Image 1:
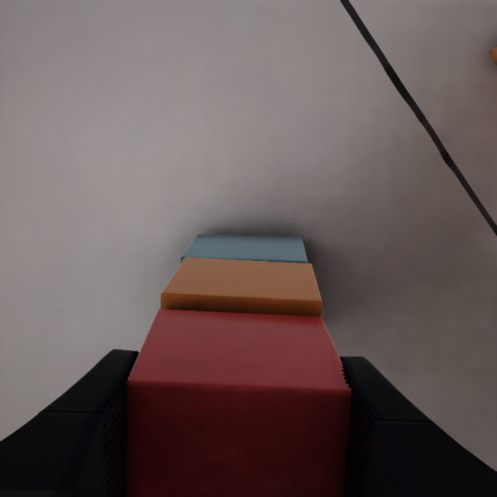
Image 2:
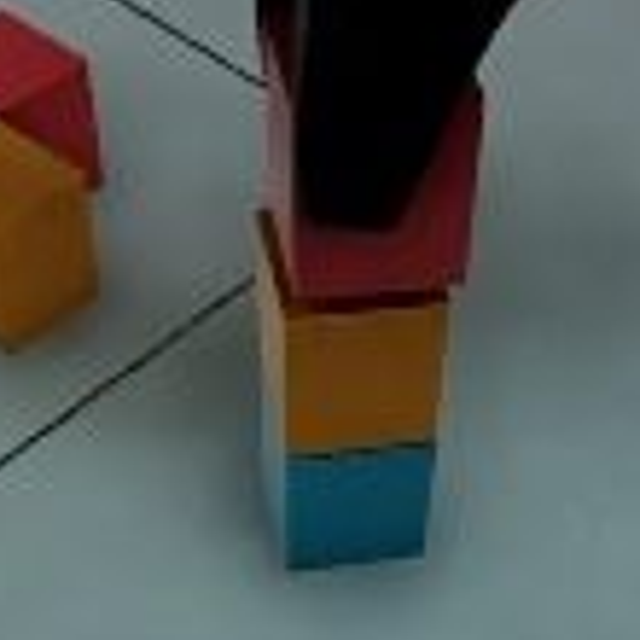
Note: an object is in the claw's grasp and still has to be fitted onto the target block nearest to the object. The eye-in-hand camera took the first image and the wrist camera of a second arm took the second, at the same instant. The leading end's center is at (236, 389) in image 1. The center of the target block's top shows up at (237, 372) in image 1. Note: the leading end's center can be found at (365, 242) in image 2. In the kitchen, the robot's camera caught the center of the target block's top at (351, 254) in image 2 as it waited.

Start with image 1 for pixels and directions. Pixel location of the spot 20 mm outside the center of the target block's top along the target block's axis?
(231, 411)
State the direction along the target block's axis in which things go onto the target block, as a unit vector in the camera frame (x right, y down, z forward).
[0.05, -0.21, 0.98]
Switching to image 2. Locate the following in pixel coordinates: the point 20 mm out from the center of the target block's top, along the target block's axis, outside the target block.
(355, 170)
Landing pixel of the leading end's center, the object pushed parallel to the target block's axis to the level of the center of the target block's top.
(364, 253)
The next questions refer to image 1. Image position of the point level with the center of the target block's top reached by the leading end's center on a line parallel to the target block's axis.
(236, 384)
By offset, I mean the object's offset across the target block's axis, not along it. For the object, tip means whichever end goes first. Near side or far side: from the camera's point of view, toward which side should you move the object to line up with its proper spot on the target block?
Near side
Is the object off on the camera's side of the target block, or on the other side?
the other side
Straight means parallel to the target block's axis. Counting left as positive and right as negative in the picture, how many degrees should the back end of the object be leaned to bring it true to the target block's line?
4°
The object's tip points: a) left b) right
a
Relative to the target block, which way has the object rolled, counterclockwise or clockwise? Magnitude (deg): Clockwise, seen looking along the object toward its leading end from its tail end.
1° clockwise
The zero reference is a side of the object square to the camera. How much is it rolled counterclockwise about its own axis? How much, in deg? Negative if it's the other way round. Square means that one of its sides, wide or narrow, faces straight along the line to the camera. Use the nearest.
-3
